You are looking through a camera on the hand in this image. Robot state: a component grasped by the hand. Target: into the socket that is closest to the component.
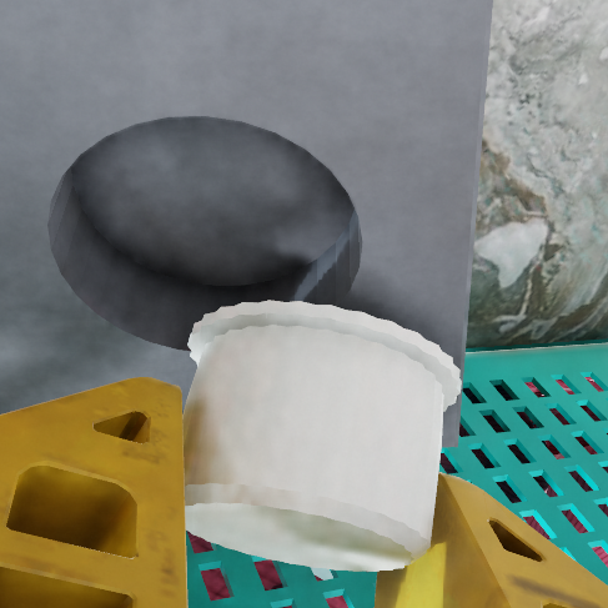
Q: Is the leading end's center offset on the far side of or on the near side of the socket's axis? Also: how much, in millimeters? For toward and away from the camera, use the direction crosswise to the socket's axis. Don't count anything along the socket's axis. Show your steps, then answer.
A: Leading end at (324, 362), socket at (206, 246)
Gap along the axis ≈ 6.5 mm
Pushed straight in, it lands at (325, 324)
Its miss has a component of 69.2 px to the far side
Scale that way ≈ 5.98 px/mm
Offset = 69.2 / 5.98 = 11.6 mm
So: far side, 11.6 mm

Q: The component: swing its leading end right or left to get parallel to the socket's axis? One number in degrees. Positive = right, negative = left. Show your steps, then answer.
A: Leading end at (324, 362)
20 mm back along its center line: (294, 530)
If it were straight, that would be at (323, 506)
The difference has a component of 24.7 px left
At about 9.29 px/mm, that's 24.7 / 9.29 = 2.7 mm
Its back end leans asin(2.7 / 20) = 8° that way, so its leading end points right
So: -8

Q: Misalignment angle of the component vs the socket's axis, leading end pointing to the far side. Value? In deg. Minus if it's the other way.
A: -21

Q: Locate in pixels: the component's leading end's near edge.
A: (329, 304)

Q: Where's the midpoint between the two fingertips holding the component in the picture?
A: (292, 428)

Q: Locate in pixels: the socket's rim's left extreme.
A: (48, 235)

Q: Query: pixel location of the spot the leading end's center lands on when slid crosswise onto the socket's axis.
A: (200, 284)

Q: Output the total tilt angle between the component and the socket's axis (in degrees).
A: 22°
